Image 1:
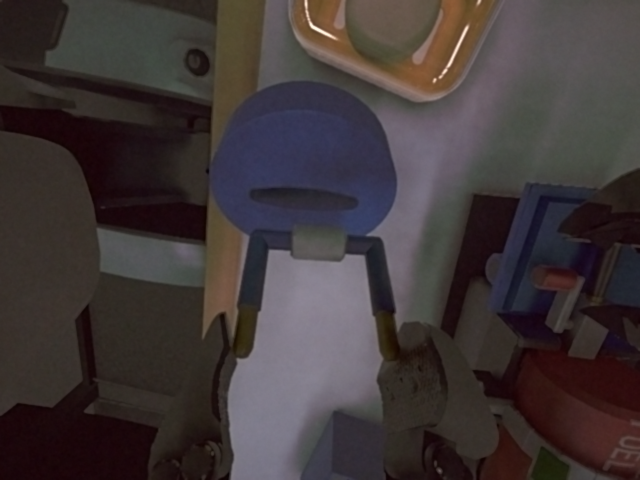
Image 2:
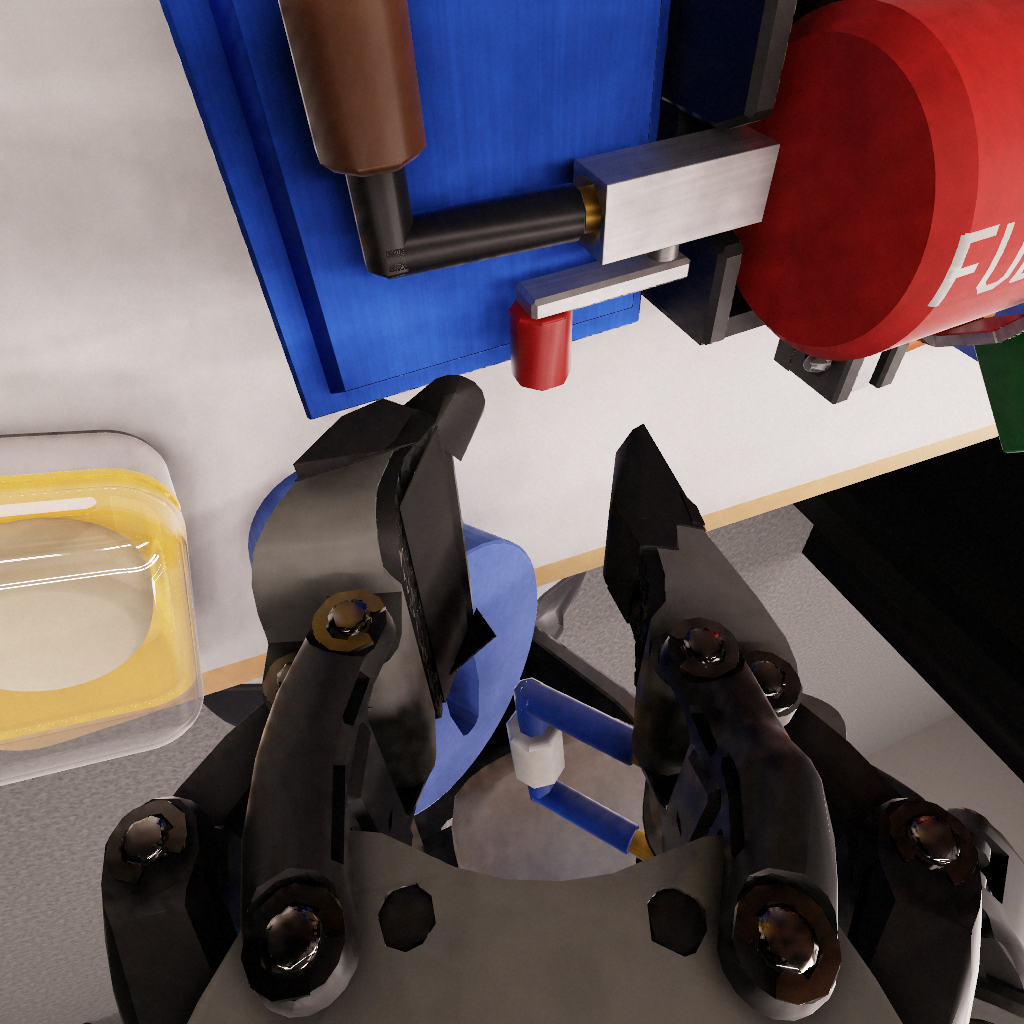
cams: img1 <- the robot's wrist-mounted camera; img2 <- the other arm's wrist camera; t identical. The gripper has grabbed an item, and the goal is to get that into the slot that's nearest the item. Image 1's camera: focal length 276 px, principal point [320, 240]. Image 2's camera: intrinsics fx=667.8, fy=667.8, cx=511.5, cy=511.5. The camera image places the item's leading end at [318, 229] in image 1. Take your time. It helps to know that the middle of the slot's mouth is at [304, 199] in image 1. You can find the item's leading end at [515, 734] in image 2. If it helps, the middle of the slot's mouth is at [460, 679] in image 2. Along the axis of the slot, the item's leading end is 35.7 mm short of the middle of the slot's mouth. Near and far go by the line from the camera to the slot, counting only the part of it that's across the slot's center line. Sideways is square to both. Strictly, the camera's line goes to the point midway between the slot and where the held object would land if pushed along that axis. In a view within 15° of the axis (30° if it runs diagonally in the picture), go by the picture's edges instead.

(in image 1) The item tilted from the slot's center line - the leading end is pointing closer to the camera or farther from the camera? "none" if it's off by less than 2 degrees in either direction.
none
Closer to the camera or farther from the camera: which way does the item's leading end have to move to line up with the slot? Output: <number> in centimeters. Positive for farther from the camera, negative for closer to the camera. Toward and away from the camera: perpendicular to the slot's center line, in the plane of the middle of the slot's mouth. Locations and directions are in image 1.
1.26
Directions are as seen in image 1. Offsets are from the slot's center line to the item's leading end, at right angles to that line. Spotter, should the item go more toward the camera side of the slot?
No
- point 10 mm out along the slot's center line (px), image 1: [303, 210]
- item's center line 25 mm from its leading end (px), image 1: [318, 268]
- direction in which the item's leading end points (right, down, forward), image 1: [-0.01, -0.79, 0.61]
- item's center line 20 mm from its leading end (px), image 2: [563, 760]
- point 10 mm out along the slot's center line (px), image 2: [480, 690]
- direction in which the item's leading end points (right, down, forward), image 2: [-0.83, -0.29, 0.47]
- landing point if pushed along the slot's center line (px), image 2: [438, 692]
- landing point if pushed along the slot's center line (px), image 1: [318, 185]
